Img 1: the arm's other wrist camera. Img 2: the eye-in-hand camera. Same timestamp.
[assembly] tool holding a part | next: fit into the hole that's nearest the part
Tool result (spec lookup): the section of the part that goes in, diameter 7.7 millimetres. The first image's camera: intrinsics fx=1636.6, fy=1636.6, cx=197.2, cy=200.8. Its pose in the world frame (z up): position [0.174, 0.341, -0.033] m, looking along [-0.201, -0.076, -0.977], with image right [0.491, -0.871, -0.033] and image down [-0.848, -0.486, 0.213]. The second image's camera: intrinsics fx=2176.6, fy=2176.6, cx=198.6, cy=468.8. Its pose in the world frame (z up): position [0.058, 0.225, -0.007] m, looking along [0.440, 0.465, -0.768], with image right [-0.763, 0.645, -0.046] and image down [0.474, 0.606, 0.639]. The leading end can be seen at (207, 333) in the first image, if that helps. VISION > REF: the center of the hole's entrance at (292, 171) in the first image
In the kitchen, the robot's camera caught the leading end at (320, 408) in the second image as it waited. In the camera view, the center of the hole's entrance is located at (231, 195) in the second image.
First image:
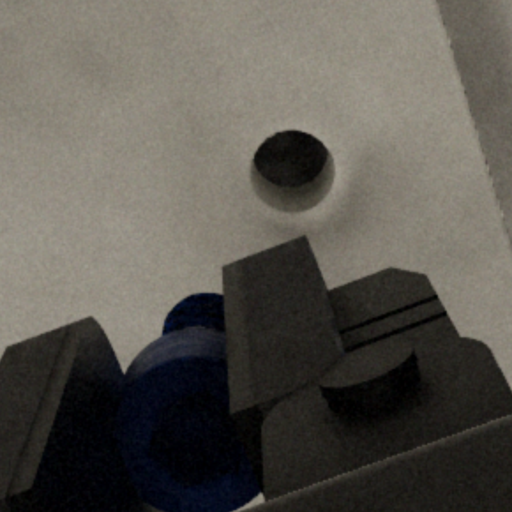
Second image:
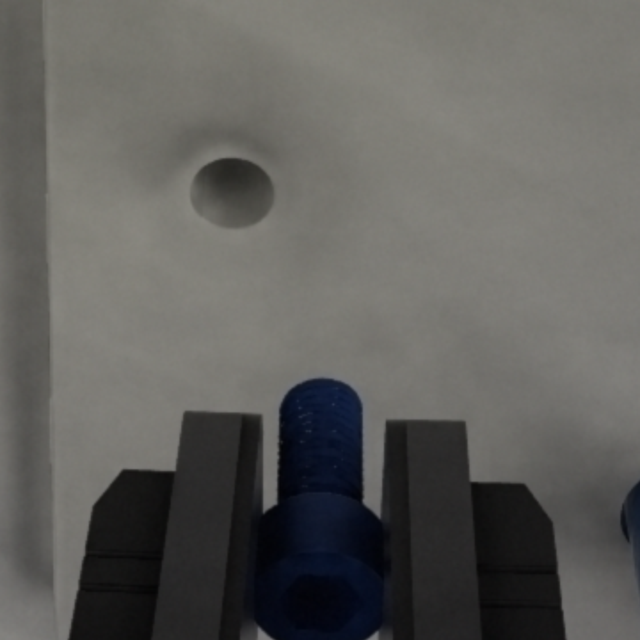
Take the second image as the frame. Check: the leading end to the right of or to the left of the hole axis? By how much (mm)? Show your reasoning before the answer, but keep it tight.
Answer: Leading end at (320, 408), hole at (231, 195)
Gap along the axis ≈ 41.1 mm
Pushed straight in, it lands at (322, 175)
Its miss has a component of 89.5 px to the right
Scale that way ≈ 9.17 px/mm
Offset = 89.5 / 9.17 = 9.8 mm
Answer: Right, 9.8 mm
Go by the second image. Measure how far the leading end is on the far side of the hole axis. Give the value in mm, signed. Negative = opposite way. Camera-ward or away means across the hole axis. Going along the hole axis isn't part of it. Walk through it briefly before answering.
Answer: Leading end at (320, 408), hole at (231, 195)
Gap along the axis ≈ 41.1 mm
Pushed straight in, it lands at (322, 175)
Its miss has a component of 23.0 px nearer to the camera
Scale that way ≈ 7.82 px/mm
Offset = 23.0 / 7.82 = 2.9 mm
Answer: -2.9
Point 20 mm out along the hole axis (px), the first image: (297, 211)
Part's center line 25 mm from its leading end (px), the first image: (196, 432)
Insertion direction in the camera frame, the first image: [0.03, -0.21, 0.98]
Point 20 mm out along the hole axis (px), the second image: (225, 301)
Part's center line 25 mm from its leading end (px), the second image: (319, 592)
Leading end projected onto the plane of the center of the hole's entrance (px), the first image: (217, 225)
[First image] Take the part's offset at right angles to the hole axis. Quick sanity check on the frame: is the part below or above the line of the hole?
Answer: Below
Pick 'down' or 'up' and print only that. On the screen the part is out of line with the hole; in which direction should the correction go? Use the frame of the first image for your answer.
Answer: up
